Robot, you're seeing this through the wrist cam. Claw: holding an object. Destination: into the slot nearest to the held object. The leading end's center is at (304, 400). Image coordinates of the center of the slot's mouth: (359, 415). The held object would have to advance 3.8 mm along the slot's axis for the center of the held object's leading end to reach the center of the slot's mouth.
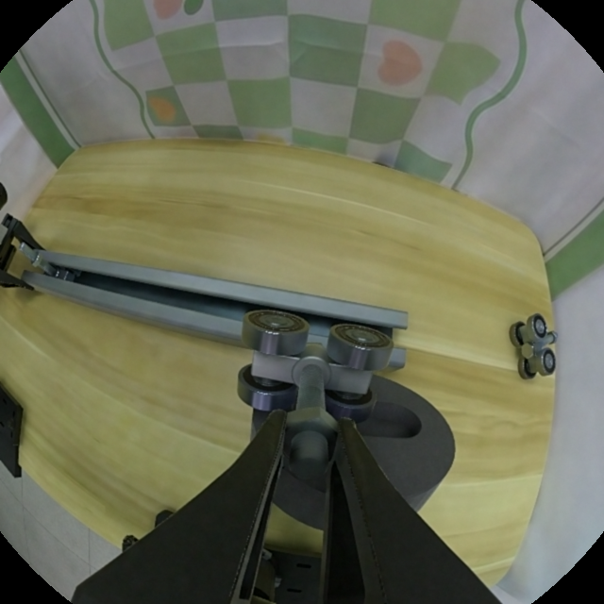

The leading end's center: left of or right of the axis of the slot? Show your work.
Leading end at (304, 400), slot at (359, 415)
Gap along the axis ≈ 3.8 mm
Pushed straight in, it lands at (303, 405)
Its miss has a component of 56.8 px left
Scale that way ≈ 1.67 px/mm
Offset = 56.8 / 1.67 = 34.0 mm
So: Left
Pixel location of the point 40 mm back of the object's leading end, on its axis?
(317, 339)
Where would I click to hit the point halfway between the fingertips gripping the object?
(310, 426)
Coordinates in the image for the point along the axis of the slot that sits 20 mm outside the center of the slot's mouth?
(369, 388)
